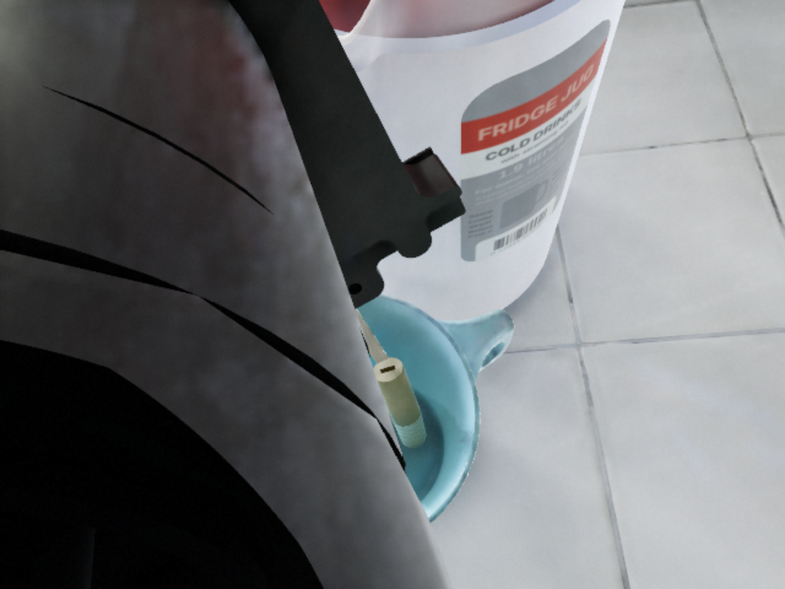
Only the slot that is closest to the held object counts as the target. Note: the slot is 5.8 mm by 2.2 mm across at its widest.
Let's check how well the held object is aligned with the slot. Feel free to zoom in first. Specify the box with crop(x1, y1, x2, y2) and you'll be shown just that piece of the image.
crop(320, 290, 450, 420)
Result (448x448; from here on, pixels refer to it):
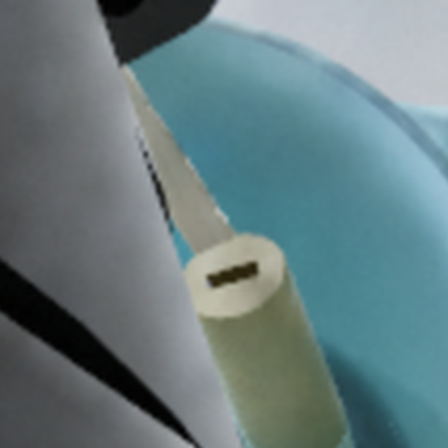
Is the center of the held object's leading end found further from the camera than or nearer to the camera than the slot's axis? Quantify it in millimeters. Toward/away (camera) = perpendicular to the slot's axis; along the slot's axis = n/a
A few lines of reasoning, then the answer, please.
Leading end at [215, 243], slot at [232, 275]
Gap along the axis ≈ 3.5 mm
Pushed straight in, it lands at [224, 264]
Its miss has a component of 12.9 px further from the camera
Scale that way ≈ 6.63 px/mm
Offset = 12.9 / 6.63 = 1.9 mm
Answer: further, 1.9 mm
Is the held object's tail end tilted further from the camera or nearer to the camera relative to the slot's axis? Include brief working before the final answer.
If it were straight, the held object would be seen about 46° from end-on
It's seen about 58° from end-on
Its tail end leans 58 - 46 = 12° further from the camera, so its leading end points nearer to the camera
Answer: further
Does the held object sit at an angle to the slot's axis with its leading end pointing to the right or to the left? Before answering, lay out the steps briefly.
Leading end at [215, 243]
10 mm back along its center line: [170, 175]
If it were straight, that would be at [188, 178]
The difference has a component of 15.2 px to the left
At about 9.64 px/mm, that's 15.2 / 9.64 = 1.6 mm
Its tail end leans asin(1.6 / 10) = 9° that way, so its leading end points to the right
Answer: right
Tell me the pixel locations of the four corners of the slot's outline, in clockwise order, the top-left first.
[205, 275], [256, 260], [259, 274], [207, 290]
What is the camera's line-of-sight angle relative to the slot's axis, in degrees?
45°
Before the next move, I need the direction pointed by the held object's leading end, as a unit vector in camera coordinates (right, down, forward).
[0.46, 0.76, 0.46]
